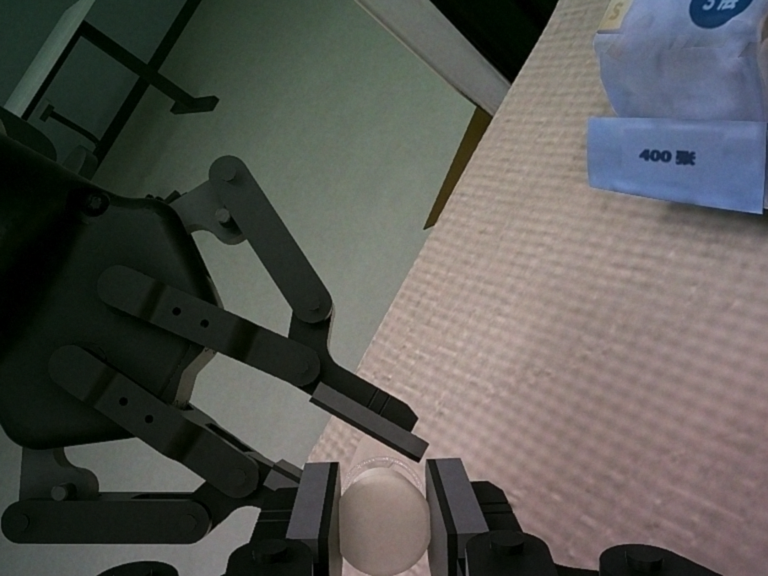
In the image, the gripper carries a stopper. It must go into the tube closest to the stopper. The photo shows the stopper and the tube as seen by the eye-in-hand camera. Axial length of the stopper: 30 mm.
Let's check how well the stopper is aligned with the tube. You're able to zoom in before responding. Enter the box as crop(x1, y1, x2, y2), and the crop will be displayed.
crop(320, 440, 450, 570)
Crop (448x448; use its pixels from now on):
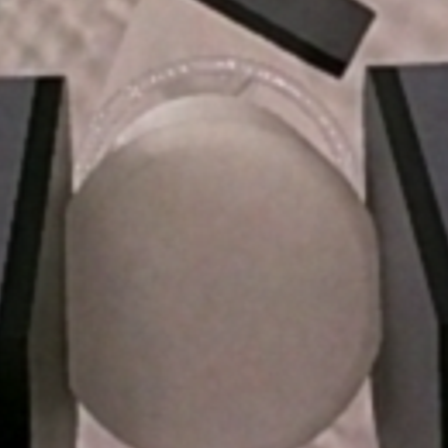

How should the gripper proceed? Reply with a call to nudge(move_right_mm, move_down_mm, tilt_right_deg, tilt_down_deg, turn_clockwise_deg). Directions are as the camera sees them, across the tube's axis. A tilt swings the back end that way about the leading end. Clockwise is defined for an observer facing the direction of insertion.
nudge(0.4, 0.0, 0, -1, 0)

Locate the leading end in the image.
[209, 218]

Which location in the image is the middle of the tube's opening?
[214, 207]

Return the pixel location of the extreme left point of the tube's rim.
[85, 207]

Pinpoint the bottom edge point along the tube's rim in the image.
[214, 341]

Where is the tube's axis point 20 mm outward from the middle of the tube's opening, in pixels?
[217, 245]

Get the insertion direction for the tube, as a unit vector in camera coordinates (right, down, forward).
[-0.01, 0.15, 0.99]

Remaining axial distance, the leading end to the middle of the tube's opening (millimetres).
Unclear when looking along the axis: probably 0 to 12 mm. A side view would settle it.

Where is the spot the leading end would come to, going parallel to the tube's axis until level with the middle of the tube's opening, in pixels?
[209, 207]

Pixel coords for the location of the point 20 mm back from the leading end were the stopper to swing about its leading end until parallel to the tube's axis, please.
[211, 259]

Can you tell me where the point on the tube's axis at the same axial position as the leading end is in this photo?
[215, 217]
